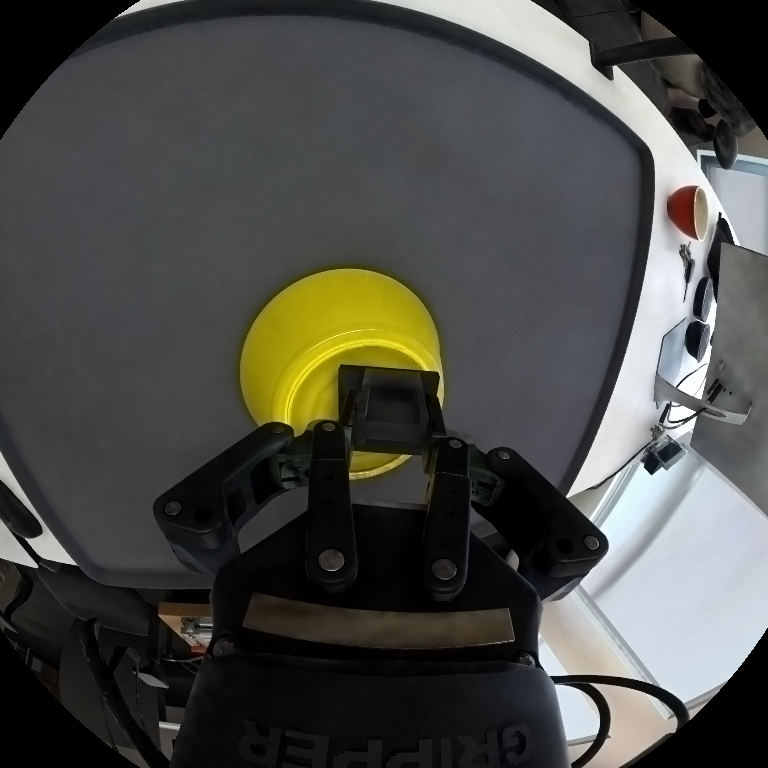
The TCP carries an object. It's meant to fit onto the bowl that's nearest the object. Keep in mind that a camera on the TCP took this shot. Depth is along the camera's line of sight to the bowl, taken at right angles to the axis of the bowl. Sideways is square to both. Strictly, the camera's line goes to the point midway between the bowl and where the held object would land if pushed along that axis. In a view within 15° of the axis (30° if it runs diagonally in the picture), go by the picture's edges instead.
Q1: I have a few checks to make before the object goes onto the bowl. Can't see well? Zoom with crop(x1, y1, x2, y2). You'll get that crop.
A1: crop(180, 210, 550, 580)
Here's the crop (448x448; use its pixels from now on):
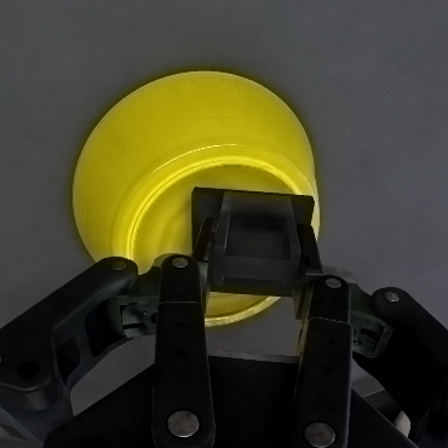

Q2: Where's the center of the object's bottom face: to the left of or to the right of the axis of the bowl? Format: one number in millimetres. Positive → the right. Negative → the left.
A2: 12.8

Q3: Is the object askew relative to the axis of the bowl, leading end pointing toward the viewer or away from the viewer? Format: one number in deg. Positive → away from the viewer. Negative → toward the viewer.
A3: 10.1

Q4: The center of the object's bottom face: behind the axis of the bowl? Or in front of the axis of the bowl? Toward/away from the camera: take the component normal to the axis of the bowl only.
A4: In front

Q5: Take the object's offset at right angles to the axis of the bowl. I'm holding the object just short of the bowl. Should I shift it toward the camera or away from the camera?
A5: I should shift it away from the camera.

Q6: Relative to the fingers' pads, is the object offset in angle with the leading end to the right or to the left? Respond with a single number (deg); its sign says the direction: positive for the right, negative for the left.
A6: -0.6

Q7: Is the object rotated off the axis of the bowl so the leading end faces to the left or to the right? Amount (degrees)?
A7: Right, 16.9°
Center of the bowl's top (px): [223, 247]
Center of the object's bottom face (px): [249, 245]
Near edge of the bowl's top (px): [172, 159]
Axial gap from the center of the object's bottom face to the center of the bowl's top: 15.7 mm
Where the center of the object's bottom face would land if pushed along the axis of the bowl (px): [240, 230]
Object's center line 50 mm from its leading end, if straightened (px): [287, 306]
